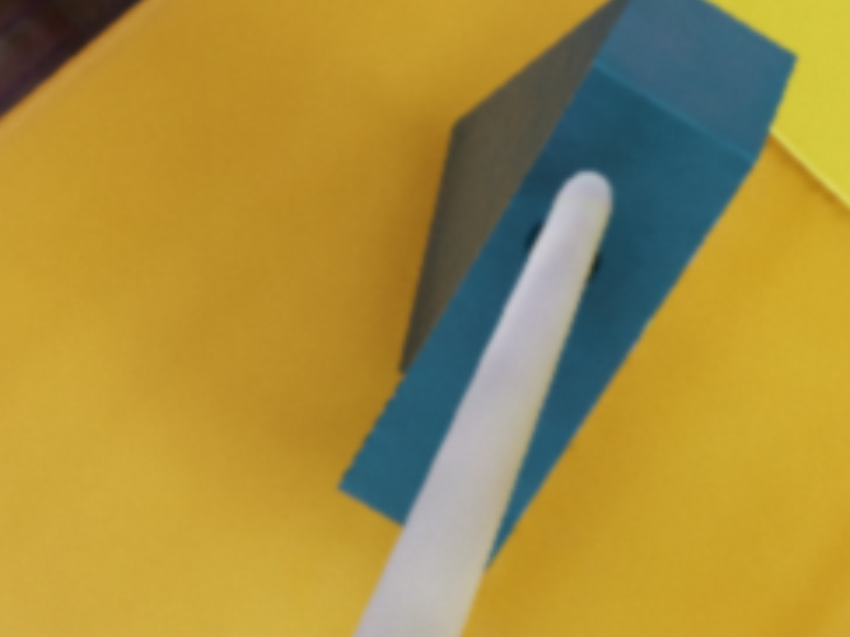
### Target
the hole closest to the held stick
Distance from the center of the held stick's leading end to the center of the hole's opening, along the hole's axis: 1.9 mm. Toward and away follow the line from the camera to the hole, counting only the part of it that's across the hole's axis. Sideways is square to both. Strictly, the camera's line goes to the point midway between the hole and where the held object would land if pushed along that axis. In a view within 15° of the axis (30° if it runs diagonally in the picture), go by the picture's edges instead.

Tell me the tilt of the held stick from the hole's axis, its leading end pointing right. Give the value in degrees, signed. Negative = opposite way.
-3

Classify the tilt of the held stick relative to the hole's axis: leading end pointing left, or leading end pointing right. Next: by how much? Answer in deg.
3° left

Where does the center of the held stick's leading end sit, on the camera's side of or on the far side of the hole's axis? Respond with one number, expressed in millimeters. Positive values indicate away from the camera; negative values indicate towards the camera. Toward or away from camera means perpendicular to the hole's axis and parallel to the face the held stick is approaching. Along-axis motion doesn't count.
-8.9

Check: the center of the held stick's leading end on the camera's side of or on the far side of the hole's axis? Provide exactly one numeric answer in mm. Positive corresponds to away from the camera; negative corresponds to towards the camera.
-8.9
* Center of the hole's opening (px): [562, 253]
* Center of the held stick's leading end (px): [591, 187]
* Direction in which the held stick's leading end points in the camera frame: [0.10, -0.44, 0.89]
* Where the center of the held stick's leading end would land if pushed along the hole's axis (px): [595, 178]
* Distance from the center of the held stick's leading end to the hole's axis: 8.9 mm
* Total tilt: 3°
